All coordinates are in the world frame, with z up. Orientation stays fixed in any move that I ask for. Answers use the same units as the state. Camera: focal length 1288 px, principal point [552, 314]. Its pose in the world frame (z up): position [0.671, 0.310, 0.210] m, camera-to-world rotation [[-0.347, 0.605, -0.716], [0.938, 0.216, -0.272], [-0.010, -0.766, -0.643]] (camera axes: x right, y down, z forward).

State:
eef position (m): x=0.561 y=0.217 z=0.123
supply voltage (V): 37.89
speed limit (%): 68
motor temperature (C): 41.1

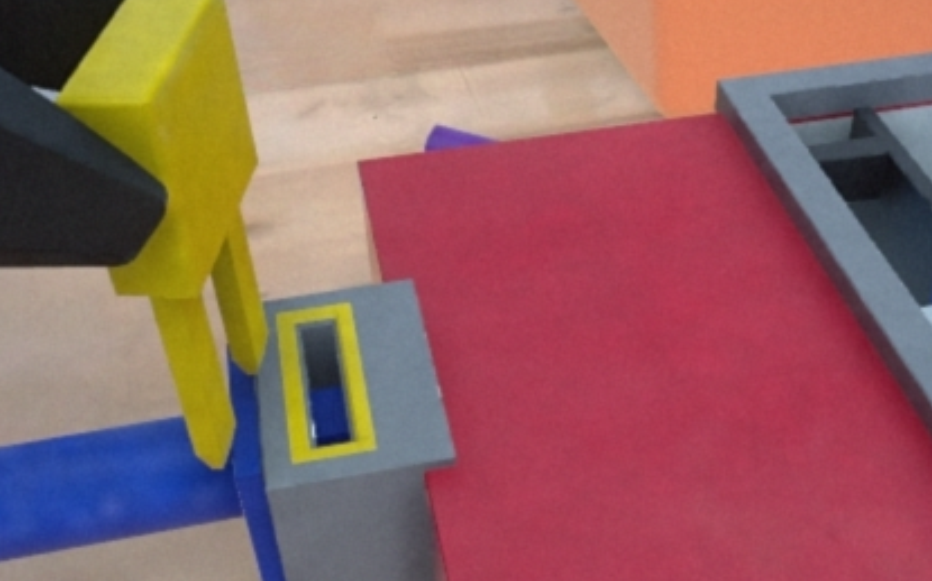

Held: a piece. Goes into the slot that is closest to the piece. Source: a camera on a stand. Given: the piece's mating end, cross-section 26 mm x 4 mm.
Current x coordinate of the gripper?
0.561 m
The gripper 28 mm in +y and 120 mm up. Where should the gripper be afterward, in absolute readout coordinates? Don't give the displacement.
x=0.561 y=0.245 z=0.243
